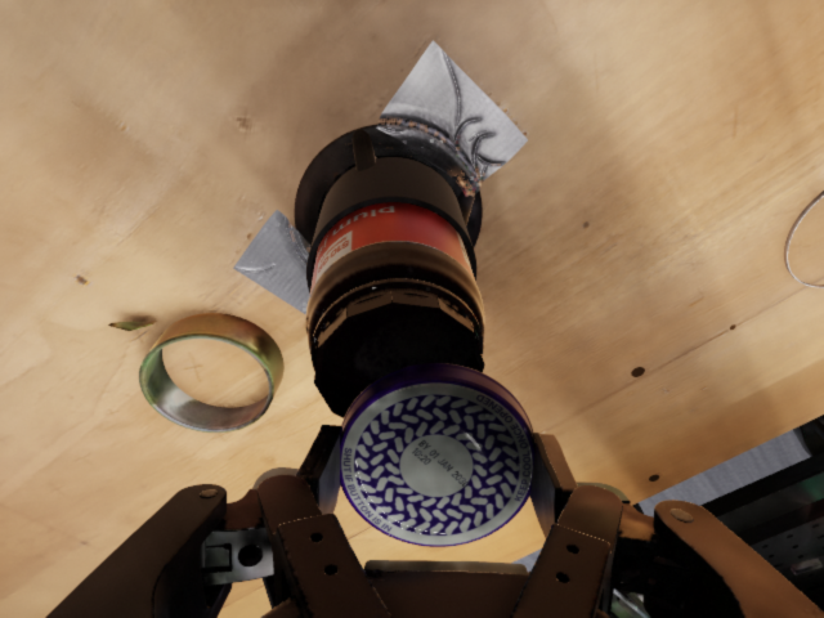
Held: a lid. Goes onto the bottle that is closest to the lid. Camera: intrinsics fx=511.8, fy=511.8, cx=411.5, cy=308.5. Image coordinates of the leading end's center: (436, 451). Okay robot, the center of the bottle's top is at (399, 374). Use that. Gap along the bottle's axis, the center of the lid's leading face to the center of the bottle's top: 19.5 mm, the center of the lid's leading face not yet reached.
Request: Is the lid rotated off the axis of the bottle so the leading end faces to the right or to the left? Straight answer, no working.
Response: right

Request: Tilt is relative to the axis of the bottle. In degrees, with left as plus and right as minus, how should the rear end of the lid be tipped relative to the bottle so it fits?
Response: -5°

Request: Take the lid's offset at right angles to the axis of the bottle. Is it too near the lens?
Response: No

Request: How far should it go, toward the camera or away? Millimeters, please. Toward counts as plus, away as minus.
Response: +19.4 mm

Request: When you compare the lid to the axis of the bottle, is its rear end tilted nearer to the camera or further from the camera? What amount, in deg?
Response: 15° nearer

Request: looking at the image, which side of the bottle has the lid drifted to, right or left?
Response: right
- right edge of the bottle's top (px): (484, 363)
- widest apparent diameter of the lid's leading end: 196 px
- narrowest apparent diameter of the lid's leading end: 166 px
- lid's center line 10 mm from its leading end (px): (436, 469)
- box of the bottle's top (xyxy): [315, 303, 484, 432]
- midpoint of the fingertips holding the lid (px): (435, 447)
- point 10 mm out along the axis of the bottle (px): (401, 393)
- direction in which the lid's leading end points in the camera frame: [0.04, -0.33, 0.94]
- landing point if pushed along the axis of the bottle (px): (430, 410)
